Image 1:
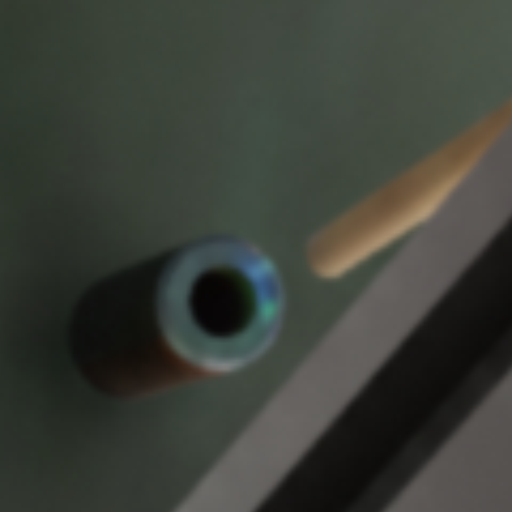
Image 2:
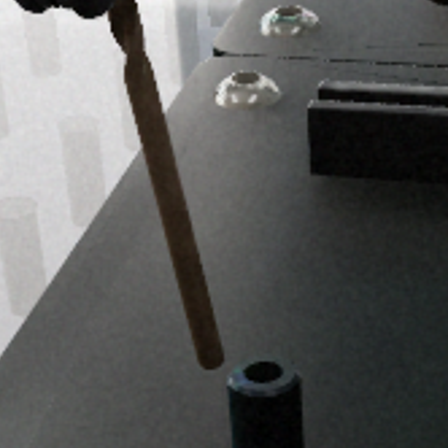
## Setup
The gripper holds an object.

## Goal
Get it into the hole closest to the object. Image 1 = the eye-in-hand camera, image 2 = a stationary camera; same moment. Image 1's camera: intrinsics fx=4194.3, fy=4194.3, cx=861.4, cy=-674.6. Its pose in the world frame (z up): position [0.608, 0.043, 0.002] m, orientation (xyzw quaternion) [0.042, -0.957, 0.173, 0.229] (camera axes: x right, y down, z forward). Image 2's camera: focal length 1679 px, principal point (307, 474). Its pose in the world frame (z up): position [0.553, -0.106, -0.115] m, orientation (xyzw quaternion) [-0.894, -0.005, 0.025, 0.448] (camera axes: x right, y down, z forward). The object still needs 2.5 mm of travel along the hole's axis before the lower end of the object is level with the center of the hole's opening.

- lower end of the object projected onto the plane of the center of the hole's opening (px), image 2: (214, 386)
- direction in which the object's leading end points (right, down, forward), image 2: [0.14, 0.68, 0.72]
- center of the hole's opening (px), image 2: (263, 372)
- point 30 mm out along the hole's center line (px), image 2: (241, 43)
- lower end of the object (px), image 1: (324, 255)
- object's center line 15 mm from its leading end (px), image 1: (469, 158)
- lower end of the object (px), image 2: (212, 362)
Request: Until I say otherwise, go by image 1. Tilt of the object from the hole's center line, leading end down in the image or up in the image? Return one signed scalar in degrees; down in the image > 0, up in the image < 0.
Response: 7
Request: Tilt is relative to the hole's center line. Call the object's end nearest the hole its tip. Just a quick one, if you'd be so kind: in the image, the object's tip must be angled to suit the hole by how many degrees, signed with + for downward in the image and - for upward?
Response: -7°
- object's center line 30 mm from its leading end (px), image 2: (135, 61)
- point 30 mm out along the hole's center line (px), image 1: (455, 218)
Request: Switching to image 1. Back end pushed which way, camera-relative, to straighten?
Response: Toward the camera.
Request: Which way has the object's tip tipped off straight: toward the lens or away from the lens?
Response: Toward the lens, by 9°.
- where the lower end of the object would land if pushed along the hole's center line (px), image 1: (306, 262)
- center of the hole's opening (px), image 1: (223, 301)
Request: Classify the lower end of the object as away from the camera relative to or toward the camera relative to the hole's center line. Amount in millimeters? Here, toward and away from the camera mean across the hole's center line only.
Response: away, 4.6 mm
